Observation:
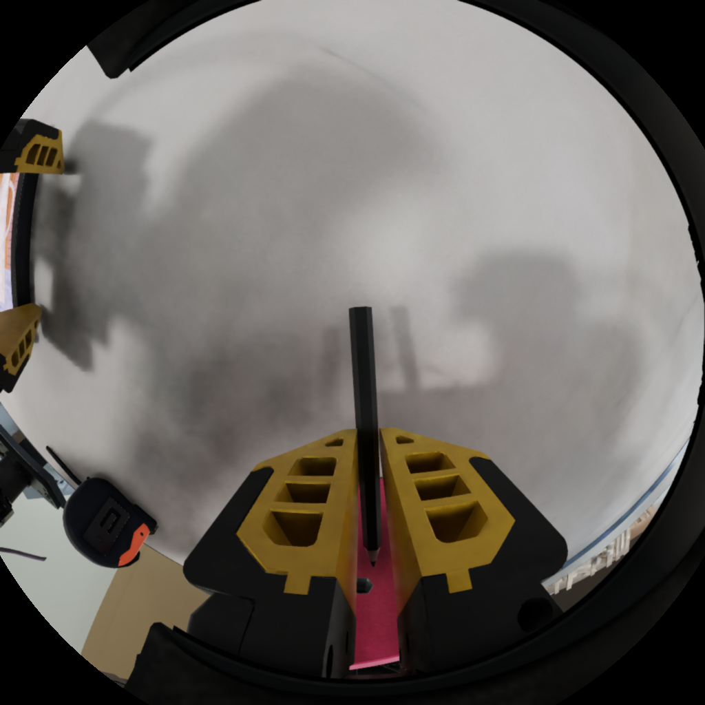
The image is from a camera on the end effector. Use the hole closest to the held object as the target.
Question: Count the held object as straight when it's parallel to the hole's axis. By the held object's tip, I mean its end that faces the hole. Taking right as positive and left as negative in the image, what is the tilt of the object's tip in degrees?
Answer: 8°

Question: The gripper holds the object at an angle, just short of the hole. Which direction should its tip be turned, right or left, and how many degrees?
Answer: Left, 8 degrees

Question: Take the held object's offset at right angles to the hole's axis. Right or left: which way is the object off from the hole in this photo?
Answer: It's off to the right.

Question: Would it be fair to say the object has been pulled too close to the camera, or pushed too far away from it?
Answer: pushed

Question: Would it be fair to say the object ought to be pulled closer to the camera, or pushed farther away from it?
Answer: pulled

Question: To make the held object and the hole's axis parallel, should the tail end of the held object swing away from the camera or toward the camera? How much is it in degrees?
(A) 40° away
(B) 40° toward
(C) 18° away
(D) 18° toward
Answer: D

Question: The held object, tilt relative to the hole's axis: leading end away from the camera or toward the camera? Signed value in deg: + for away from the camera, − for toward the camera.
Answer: -18

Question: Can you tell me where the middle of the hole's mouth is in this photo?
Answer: (362, 585)

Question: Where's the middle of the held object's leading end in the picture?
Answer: (373, 566)

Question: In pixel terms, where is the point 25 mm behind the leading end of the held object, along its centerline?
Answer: (371, 523)

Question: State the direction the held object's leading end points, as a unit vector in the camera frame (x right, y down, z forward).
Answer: [0.06, 1.00, 0.05]

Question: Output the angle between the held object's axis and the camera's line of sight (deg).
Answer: 43°

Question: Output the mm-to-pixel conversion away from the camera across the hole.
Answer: 1.9

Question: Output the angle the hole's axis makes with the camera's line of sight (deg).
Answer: 21°

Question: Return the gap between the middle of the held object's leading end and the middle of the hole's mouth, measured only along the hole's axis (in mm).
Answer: 8.7 mm

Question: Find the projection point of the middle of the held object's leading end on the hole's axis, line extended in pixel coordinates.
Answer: (363, 578)

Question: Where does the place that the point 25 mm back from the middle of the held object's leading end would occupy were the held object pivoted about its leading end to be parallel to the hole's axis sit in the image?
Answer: (378, 539)
